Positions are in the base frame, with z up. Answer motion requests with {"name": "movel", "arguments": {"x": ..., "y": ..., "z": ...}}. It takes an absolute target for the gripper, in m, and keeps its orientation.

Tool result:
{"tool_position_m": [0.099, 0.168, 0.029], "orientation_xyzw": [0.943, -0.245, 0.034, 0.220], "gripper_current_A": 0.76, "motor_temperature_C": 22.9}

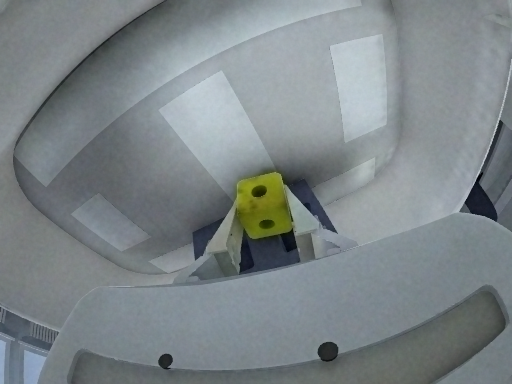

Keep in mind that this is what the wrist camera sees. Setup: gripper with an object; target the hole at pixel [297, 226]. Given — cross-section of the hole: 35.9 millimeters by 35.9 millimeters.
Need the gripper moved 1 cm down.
{"name": "movel", "arguments": {"x": 0.099, "y": 0.168, "z": 0.019}}
